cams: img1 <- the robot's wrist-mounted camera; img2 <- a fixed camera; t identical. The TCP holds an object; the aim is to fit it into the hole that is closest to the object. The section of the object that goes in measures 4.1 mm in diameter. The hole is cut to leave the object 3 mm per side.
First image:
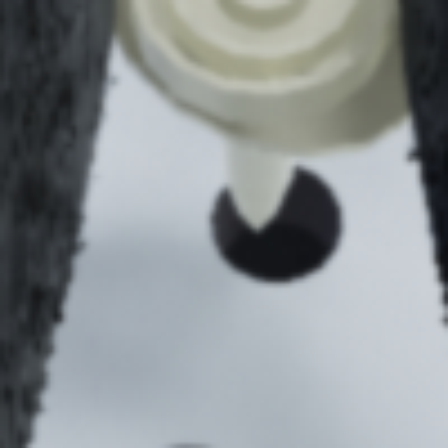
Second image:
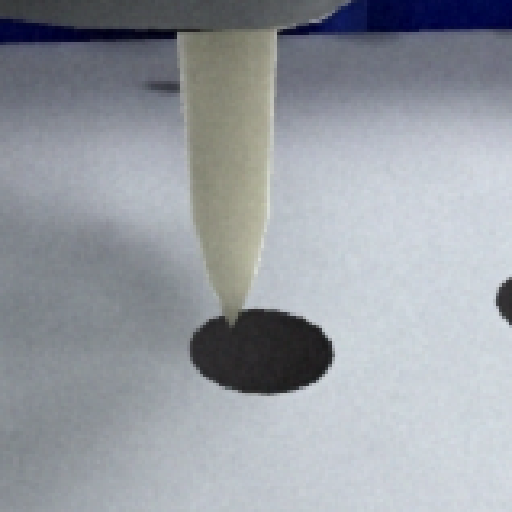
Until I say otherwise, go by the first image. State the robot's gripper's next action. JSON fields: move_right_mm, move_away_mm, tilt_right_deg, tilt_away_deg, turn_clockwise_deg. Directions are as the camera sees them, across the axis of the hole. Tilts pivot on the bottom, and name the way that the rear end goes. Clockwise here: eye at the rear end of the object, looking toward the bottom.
{"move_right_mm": 1.6, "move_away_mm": 1.5, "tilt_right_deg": -1, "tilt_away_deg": 0, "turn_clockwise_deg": 0}
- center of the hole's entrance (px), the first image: (276, 222)
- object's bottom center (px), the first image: (256, 231)
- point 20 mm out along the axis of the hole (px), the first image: (276, 101)
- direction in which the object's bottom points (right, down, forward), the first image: [-0.02, 0.40, 0.92]
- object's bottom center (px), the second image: (231, 329)
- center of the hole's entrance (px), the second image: (262, 350)
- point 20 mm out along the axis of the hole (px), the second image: (258, 130)
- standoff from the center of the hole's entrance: 2 mm
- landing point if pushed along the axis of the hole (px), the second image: (232, 345)
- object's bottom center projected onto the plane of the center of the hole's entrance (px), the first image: (256, 240)
